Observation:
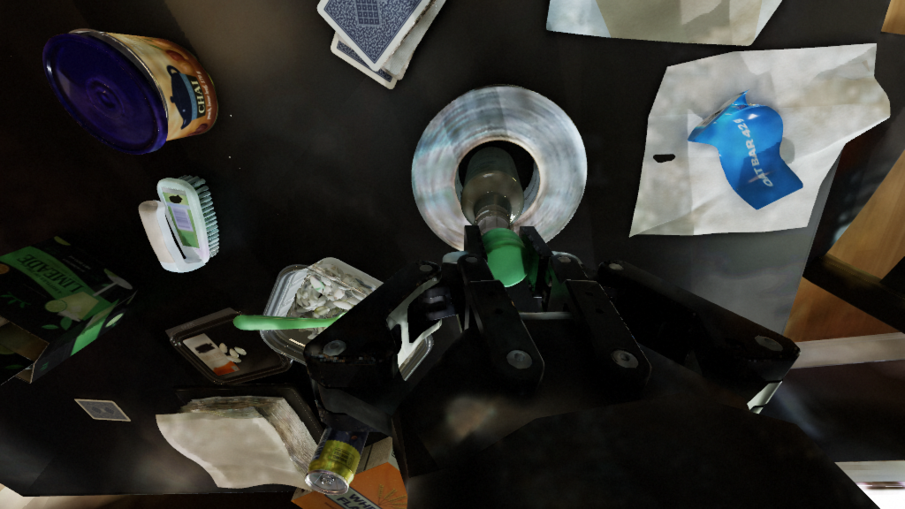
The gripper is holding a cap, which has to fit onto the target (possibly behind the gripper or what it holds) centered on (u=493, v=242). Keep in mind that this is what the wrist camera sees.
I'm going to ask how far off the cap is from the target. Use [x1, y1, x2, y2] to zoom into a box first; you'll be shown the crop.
[440, 180, 540, 280]
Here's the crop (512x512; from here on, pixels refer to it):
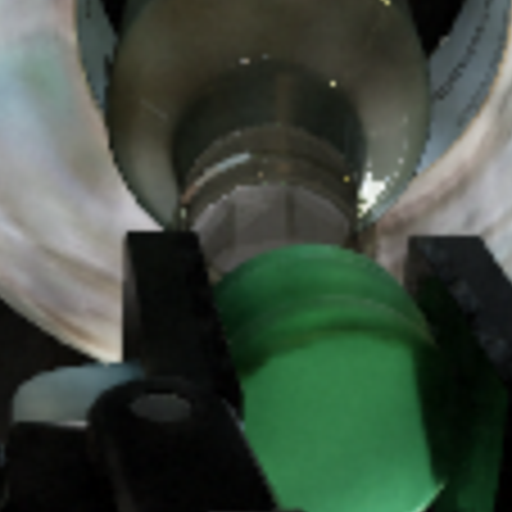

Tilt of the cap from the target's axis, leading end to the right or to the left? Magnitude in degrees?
8° left

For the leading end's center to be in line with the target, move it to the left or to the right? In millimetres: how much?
3 mm left

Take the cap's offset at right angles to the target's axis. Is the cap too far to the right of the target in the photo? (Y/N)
Y

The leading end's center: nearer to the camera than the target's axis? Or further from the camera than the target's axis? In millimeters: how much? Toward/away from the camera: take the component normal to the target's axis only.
3 mm nearer

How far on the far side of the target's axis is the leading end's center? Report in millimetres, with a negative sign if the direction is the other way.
-3

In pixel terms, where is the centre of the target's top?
(273, 318)

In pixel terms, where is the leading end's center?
(300, 354)

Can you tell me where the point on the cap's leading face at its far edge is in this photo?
(305, 458)

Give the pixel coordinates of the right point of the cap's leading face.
(421, 341)

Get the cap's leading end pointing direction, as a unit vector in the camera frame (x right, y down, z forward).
[-0.04, -0.46, 0.89]

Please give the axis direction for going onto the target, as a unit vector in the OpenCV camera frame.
[0.10, -0.49, 0.87]

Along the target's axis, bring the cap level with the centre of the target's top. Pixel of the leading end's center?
(296, 291)

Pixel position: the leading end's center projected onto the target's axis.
(275, 383)
